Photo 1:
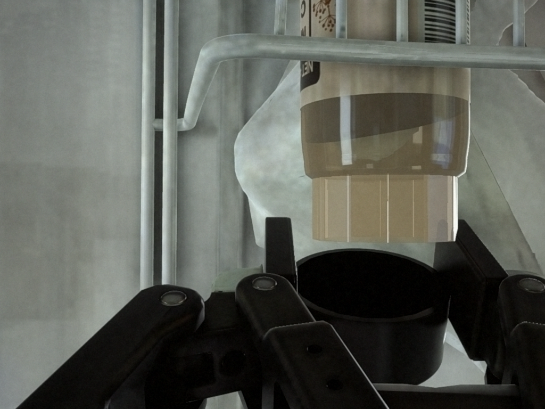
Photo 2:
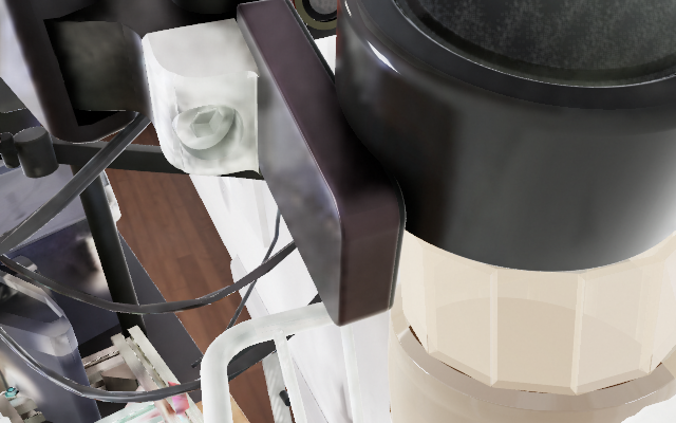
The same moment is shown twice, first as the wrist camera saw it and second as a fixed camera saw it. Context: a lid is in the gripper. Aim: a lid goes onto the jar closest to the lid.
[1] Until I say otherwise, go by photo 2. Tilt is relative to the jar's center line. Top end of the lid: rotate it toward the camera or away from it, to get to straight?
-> Away
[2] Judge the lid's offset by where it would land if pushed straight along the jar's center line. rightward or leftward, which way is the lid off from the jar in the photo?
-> leftward
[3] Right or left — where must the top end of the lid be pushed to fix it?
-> It must be pushed to the left.
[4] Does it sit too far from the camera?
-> No.
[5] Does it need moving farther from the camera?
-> Yes.
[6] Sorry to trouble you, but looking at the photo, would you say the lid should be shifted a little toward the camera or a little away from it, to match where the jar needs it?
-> away
